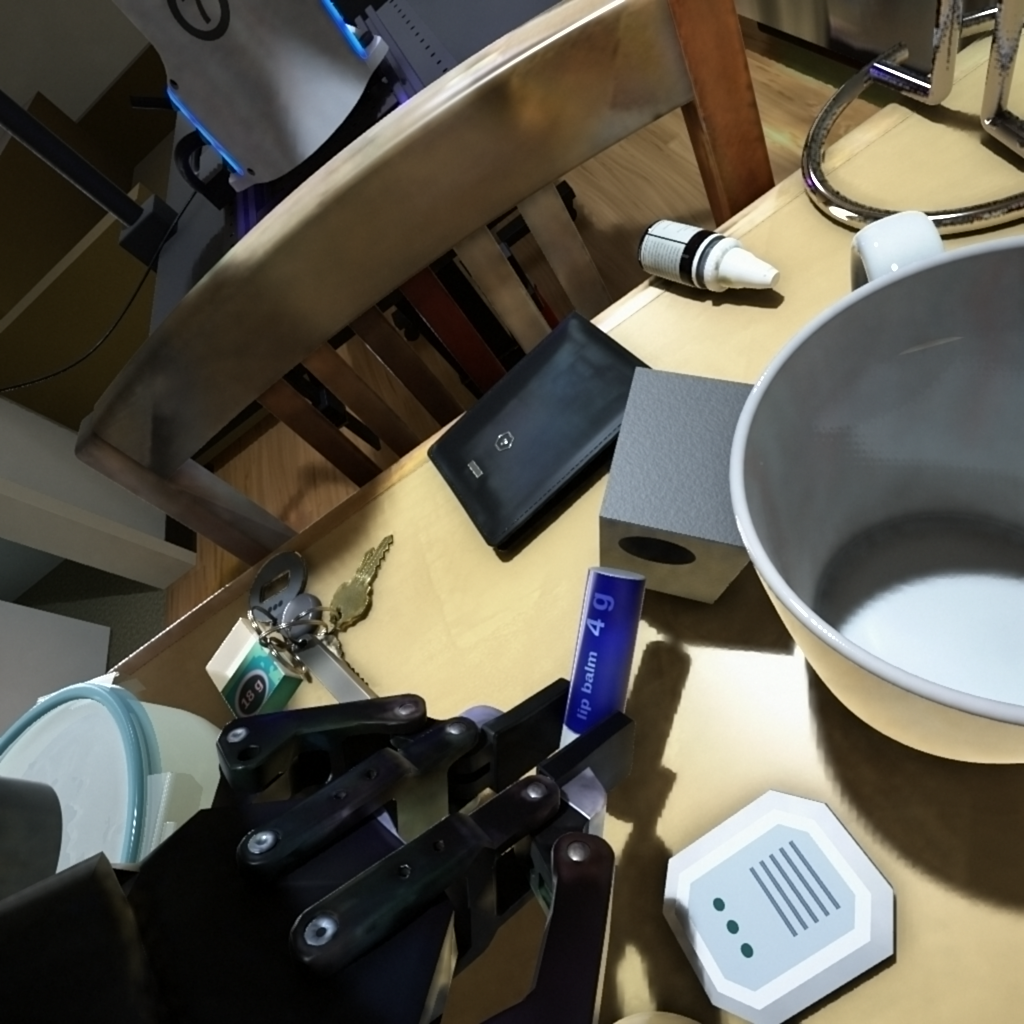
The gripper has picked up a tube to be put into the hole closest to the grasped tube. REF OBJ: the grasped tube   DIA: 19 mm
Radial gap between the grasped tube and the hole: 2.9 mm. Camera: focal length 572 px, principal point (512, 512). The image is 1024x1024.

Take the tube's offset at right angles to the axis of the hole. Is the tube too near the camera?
No
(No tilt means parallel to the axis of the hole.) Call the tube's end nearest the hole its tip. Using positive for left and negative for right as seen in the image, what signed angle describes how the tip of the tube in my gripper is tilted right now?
3°
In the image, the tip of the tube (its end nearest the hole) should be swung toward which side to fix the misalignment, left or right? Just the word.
right
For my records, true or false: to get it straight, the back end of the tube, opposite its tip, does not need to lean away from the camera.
True
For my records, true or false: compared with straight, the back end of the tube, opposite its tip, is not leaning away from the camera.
False
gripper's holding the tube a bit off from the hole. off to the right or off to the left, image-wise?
to the left
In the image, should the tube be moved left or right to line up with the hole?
Right
